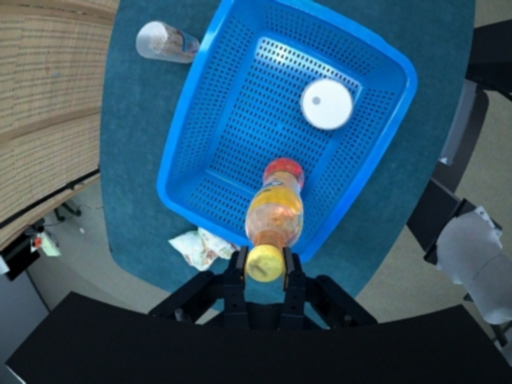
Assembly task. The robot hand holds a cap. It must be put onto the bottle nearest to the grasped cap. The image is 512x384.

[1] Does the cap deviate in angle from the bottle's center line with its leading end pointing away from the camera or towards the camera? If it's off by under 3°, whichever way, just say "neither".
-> away
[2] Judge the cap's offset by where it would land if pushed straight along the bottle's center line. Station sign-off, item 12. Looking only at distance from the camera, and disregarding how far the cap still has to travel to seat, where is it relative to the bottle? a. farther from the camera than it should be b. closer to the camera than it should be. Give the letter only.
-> b
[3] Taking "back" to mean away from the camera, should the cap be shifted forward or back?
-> back
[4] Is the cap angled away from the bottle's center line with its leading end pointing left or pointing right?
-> left
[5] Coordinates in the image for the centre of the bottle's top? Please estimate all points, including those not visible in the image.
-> (267, 251)
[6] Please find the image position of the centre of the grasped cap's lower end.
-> (265, 259)
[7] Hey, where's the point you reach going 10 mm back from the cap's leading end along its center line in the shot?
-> (265, 266)
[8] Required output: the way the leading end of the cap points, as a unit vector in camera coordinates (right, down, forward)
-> [0.04, -0.28, 0.96]
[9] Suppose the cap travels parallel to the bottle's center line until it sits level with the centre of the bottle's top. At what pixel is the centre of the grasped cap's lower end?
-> (267, 248)
